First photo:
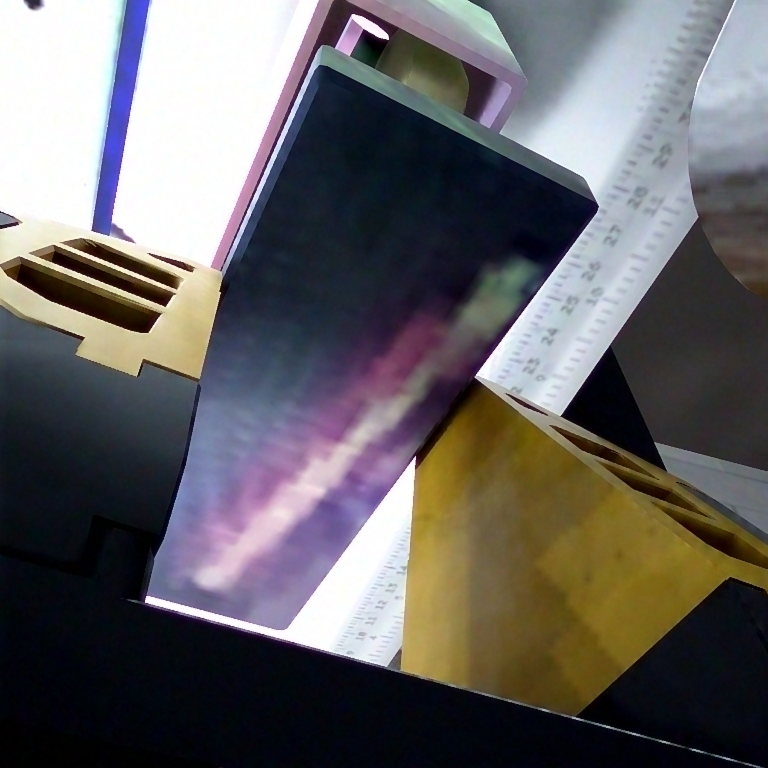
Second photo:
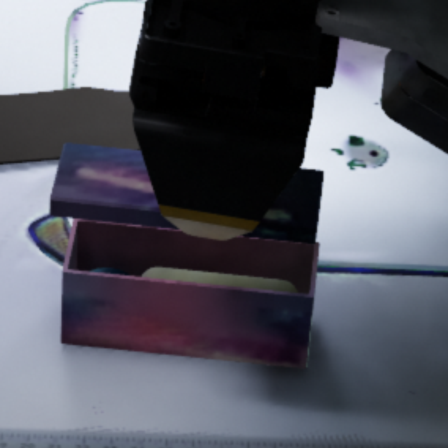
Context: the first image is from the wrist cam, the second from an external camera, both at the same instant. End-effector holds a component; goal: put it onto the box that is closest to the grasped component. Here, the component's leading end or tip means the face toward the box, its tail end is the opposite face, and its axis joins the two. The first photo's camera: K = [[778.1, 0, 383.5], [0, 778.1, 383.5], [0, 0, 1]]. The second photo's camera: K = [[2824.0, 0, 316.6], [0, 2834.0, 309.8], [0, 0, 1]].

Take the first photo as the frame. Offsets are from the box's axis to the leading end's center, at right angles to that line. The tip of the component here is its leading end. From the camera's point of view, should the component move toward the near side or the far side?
Toward the near side.
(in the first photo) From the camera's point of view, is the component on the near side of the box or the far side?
The far side.
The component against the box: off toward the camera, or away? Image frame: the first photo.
away
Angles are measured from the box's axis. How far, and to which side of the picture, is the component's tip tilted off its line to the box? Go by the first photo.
2.1° to the right
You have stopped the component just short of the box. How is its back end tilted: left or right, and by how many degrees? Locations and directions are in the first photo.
Left, 2.1°
